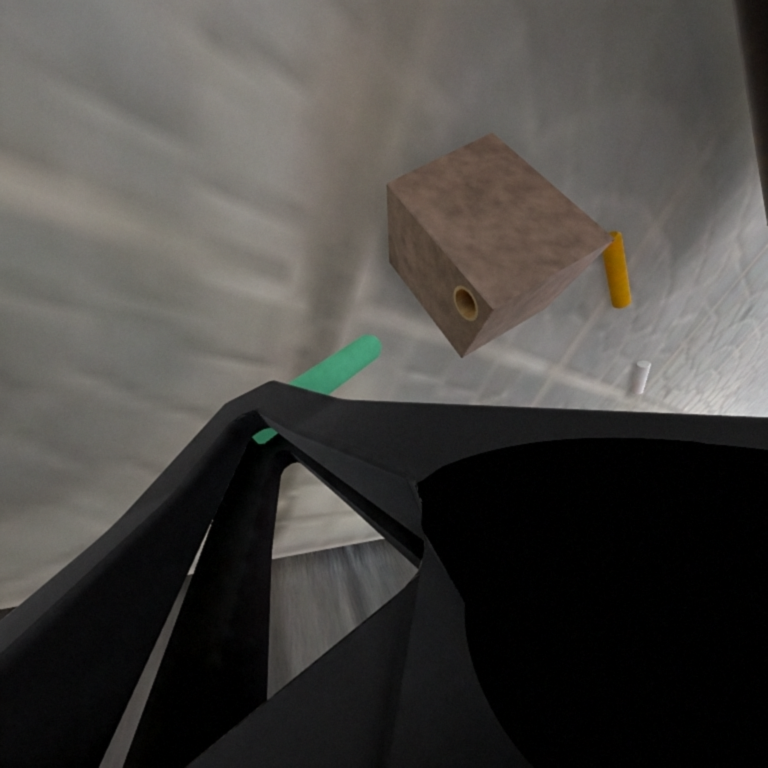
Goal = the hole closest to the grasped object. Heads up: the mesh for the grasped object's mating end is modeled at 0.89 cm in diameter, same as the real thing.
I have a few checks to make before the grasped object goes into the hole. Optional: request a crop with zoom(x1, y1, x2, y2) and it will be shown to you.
zoom(250, 180, 480, 410)
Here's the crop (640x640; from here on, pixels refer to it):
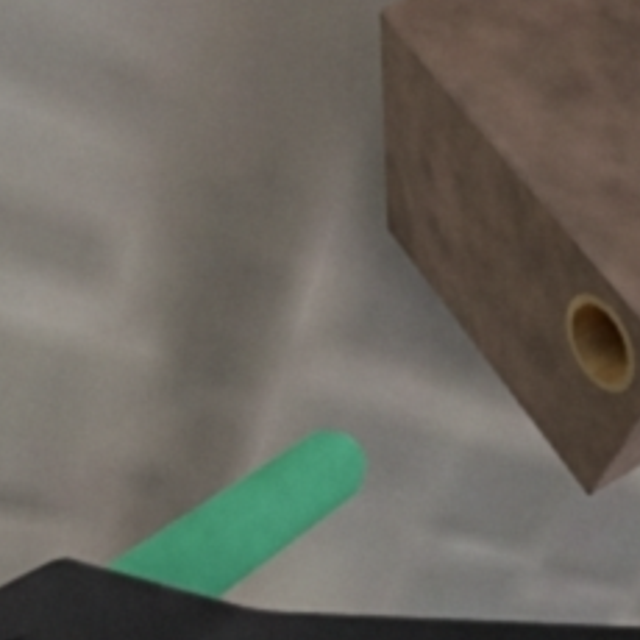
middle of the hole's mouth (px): (598, 344)
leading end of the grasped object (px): (350, 452)
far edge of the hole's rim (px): (579, 354)
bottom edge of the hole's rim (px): (617, 383)
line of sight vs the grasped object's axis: 62.0 degrees
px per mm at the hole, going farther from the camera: 4.7
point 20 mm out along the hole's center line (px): (452, 426)
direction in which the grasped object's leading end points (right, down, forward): [0.71, -0.57, 0.40]
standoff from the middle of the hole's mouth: 30.8 mm
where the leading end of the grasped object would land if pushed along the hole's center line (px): (567, 331)
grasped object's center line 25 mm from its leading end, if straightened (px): (161, 558)
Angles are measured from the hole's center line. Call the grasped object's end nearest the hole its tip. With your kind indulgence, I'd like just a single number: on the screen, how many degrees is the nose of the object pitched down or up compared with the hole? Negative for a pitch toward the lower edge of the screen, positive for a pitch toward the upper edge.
+5.4°
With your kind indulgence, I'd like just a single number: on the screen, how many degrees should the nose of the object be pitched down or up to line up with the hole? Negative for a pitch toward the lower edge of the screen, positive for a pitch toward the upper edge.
-5.4°
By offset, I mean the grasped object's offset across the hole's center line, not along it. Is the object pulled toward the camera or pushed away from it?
pushed
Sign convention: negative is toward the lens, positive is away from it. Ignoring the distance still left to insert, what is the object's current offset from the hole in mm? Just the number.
5.0
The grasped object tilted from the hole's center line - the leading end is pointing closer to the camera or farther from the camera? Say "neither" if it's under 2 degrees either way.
farther
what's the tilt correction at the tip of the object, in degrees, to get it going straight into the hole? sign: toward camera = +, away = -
+18.8°
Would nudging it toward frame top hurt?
Yes
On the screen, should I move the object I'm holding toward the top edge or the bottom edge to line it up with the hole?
bottom
